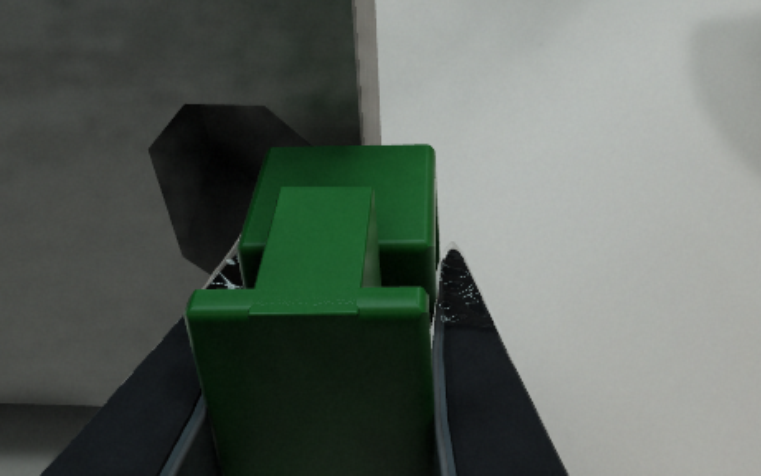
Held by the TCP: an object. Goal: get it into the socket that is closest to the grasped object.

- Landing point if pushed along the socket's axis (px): [361, 188]
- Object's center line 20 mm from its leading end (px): [341, 350]

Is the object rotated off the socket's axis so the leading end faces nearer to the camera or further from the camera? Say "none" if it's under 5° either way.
Further

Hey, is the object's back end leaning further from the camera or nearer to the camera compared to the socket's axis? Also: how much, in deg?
13.0° nearer

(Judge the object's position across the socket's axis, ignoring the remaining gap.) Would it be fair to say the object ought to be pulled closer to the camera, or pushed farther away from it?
pushed

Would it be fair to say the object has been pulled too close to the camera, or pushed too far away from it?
pulled

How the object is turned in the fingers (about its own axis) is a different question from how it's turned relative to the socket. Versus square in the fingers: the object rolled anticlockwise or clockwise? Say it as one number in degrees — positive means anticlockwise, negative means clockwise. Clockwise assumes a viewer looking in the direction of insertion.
2.9
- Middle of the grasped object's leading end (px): [358, 222]
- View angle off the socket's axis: 57.3°
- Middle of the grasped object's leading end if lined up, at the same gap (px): [239, 241]
